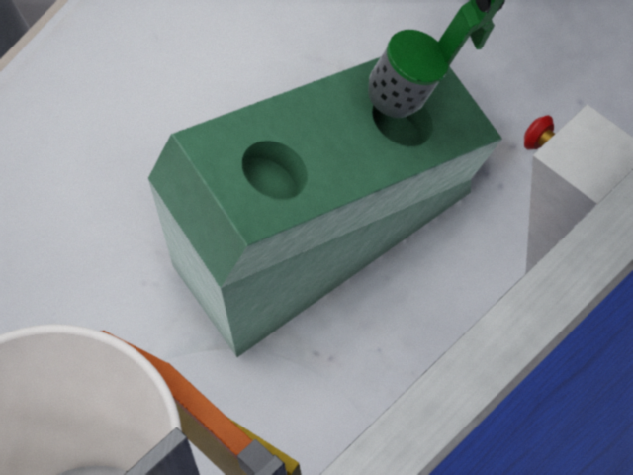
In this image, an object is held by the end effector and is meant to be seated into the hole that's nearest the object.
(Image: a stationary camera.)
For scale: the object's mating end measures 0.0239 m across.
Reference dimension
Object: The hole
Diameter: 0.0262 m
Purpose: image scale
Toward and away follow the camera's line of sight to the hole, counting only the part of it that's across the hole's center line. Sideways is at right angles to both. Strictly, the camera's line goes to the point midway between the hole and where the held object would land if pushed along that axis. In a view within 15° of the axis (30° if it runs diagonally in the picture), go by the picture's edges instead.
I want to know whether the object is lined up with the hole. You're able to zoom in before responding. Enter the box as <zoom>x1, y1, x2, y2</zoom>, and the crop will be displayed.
<zoom>280, 0, 520, 240</zoom>
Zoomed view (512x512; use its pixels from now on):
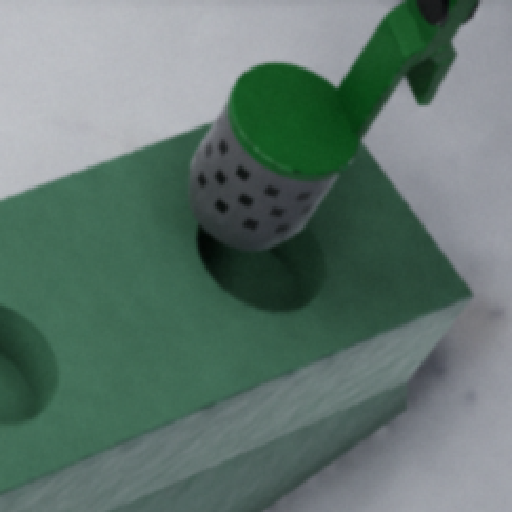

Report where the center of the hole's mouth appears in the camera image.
(261, 253)

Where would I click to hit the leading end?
(238, 207)

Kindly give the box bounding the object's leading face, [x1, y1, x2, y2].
[185, 160, 290, 253]

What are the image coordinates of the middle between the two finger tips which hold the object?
(448, 36)

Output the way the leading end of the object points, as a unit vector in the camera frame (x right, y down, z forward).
[-0.34, 0.52, 0.78]

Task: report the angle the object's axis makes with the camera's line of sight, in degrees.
44

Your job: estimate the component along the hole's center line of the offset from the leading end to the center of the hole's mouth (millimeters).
10.7

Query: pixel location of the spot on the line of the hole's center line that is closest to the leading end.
(284, 220)

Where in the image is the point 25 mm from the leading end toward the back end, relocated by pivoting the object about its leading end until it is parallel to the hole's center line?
(292, 127)

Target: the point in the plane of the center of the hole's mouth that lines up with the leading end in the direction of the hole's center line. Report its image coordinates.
(216, 239)

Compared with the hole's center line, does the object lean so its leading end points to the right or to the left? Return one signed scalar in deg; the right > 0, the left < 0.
+1
